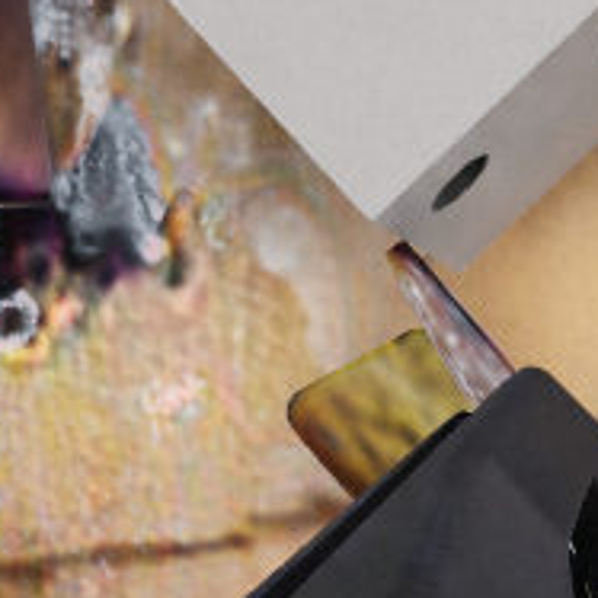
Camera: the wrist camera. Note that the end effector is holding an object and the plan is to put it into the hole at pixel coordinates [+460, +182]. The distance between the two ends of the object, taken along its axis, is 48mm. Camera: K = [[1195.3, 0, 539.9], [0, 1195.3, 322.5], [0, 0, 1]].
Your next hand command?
Tilt the object's back end 7° right and 9° to the near side, pivoting on its leading end. Move the object 8.9 mm right and 3.7 mm to the far side. Then slide it straight in.
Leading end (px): (392,245)
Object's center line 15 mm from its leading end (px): (485,375)
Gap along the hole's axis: 1.0 mm
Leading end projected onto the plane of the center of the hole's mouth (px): (385,238)
